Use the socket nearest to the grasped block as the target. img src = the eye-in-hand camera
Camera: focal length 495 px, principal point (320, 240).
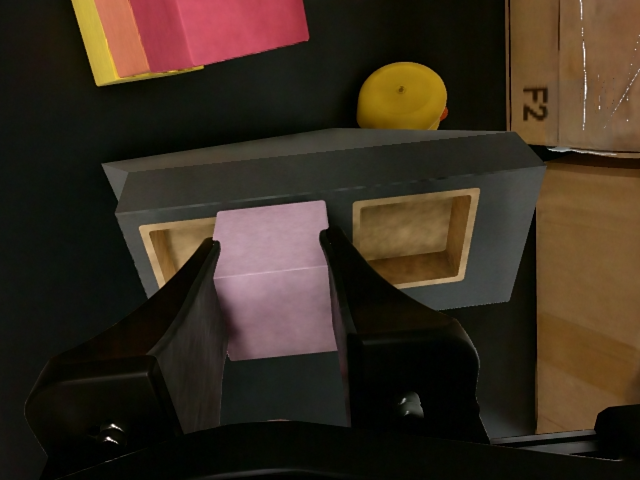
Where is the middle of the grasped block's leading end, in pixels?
(278, 247)
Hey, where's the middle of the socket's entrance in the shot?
(217, 267)
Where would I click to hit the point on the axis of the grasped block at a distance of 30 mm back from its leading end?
(277, 310)
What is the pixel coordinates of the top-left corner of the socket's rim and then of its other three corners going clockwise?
(147, 231), (265, 217), (278, 299), (175, 311)
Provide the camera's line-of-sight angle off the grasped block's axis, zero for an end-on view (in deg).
38 degrees
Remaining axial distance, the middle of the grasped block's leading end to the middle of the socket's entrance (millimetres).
2.1 mm
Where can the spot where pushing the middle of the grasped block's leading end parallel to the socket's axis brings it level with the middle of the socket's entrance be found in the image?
(277, 243)
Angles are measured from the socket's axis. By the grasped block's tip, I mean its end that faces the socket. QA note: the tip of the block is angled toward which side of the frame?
Right
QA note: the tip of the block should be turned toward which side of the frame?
Left
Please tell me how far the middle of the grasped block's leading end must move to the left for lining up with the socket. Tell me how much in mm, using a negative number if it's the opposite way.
20.8
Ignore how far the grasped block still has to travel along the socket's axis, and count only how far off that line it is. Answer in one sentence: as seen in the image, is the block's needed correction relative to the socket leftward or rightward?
Its needed correction is leftward.
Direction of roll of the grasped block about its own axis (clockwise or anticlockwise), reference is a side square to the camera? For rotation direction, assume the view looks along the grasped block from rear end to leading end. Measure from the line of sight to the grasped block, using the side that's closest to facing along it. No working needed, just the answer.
anticlockwise
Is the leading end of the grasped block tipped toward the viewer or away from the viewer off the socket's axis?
away
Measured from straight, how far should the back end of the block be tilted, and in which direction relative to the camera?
2°, away from the camera
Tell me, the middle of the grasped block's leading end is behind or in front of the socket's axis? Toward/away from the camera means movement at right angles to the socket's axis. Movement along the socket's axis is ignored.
in front
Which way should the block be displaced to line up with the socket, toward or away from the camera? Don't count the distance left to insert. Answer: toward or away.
away
